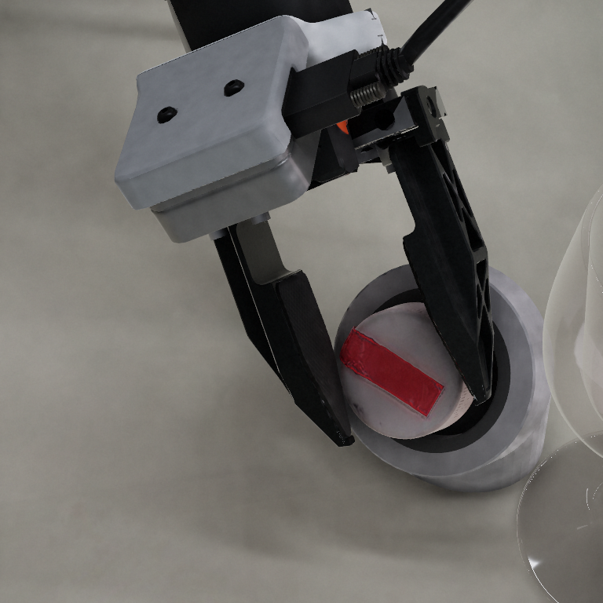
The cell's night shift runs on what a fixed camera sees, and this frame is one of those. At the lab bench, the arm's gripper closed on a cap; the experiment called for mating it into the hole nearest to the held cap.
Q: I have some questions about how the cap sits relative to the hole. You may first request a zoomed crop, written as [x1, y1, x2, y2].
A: [303, 200, 603, 500]
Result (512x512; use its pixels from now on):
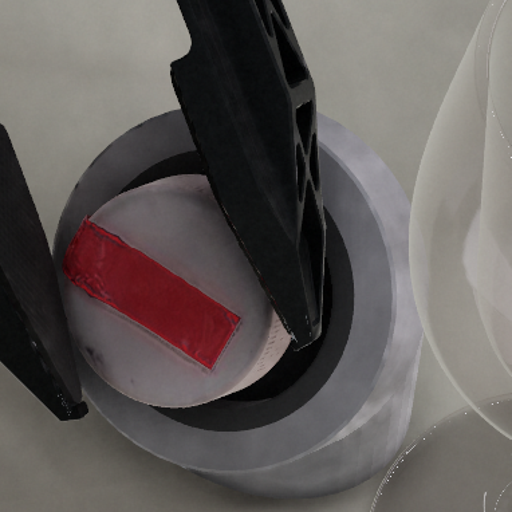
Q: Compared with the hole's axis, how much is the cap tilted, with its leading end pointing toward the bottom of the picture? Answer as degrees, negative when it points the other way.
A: -1.0
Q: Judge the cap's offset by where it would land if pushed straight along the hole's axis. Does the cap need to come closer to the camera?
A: Yes.
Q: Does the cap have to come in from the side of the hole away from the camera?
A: Yes
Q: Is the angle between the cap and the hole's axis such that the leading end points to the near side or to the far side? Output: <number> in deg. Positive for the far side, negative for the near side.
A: 0.1
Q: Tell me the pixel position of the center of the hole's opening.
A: (218, 290)
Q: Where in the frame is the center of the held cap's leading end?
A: (195, 286)
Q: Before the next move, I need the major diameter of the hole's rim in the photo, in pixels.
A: 239
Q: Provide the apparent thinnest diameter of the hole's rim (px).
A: 220
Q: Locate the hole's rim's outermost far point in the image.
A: (113, 323)
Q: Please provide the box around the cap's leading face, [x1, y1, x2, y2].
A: [91, 175, 301, 396]
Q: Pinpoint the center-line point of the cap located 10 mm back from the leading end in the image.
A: (174, 293)
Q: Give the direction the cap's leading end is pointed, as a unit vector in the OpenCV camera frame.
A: [0.41, -0.10, 0.91]
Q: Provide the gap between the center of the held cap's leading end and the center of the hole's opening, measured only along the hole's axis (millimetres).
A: 7.7
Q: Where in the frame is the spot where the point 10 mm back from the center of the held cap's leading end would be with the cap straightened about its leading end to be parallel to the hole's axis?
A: (174, 292)
